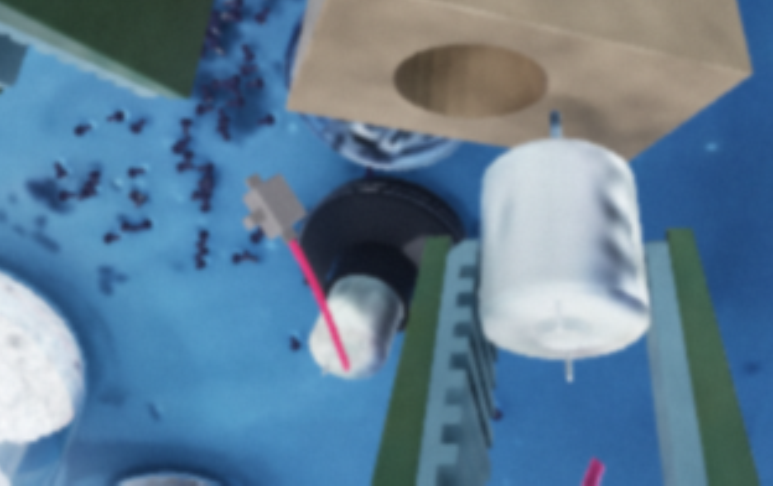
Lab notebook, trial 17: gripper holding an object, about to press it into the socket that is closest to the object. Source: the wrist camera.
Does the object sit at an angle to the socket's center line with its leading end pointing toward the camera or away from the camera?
Away

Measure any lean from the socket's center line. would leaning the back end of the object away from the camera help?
yes

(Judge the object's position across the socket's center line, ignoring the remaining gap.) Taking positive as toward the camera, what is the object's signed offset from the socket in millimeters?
-4 mm

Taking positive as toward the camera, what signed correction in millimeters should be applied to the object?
+4 mm

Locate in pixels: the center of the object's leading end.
(555, 113)

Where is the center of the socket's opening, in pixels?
(471, 84)

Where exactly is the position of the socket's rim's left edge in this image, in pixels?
(393, 84)

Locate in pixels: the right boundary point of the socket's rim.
(549, 84)

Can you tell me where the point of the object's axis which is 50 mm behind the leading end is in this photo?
(568, 447)

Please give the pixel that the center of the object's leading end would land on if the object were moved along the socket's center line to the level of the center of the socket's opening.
(554, 93)

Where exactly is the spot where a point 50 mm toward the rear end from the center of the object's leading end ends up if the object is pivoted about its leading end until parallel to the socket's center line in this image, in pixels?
(568, 460)
